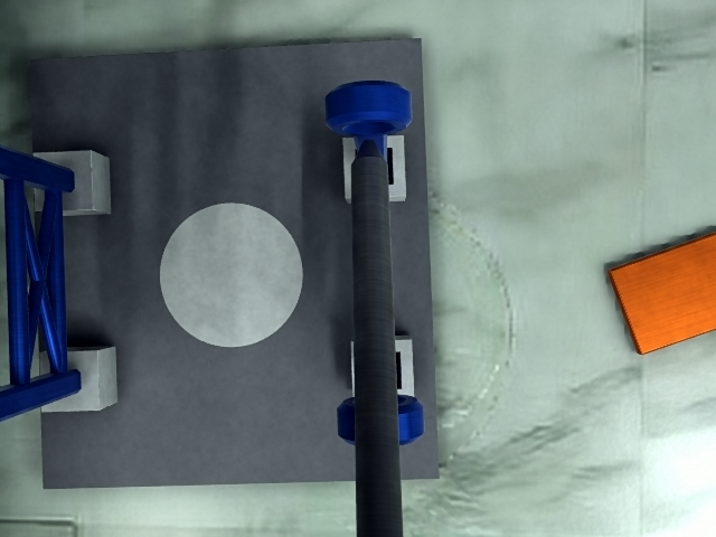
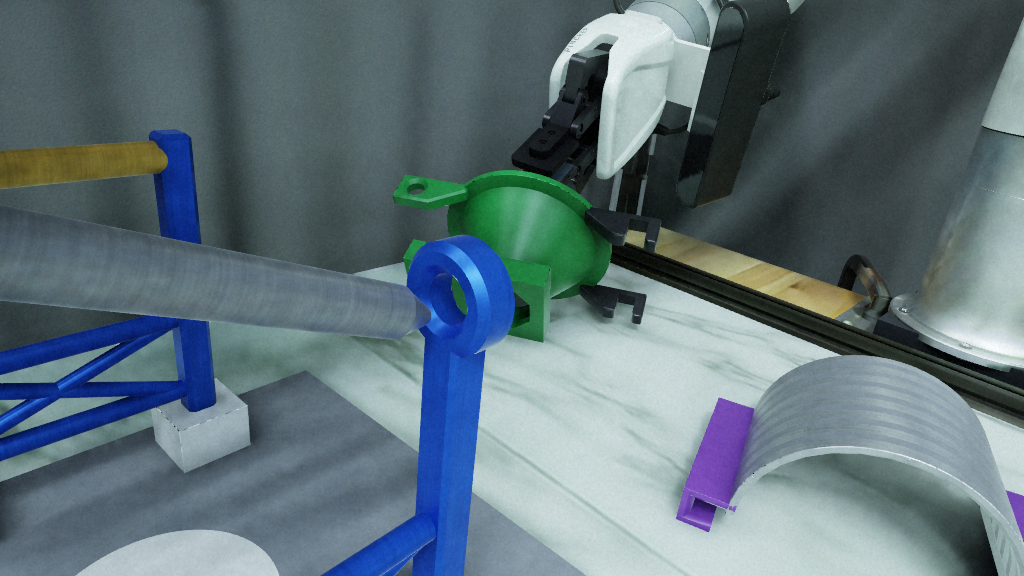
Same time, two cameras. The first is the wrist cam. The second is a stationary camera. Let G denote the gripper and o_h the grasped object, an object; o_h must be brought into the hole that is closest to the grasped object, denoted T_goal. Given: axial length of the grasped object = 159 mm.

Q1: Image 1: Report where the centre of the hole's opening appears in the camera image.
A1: x=369, y=128

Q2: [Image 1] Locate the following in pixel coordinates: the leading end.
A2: x=368, y=142

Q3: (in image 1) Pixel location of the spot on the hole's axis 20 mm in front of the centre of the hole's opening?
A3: x=371, y=189

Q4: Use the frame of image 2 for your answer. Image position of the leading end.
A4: x=425, y=316

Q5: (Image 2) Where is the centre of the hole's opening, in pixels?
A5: x=440, y=302

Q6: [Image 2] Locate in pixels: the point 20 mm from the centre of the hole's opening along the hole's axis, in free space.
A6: x=368, y=326

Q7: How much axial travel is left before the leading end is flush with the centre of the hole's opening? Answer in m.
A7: 0.0041 m

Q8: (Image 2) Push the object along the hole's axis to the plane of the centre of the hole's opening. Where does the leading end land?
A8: x=438, y=311

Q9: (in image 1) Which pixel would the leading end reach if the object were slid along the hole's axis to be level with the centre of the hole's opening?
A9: x=368, y=130

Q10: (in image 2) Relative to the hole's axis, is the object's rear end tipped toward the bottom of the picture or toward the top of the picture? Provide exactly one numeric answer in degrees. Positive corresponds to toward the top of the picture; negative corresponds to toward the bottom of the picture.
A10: 19

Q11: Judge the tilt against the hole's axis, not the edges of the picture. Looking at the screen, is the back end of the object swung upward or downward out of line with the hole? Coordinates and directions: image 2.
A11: upward

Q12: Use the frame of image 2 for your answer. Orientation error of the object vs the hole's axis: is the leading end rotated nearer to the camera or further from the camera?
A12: Further

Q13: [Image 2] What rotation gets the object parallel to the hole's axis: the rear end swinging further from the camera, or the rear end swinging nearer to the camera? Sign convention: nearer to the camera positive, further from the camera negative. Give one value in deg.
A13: -13

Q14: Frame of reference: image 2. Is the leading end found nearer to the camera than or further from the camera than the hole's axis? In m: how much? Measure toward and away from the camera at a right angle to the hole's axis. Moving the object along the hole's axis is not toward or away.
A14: Further, 0.0017 m

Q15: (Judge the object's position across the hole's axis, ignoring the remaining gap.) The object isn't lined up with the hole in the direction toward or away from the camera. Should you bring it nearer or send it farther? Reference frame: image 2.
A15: Nearer
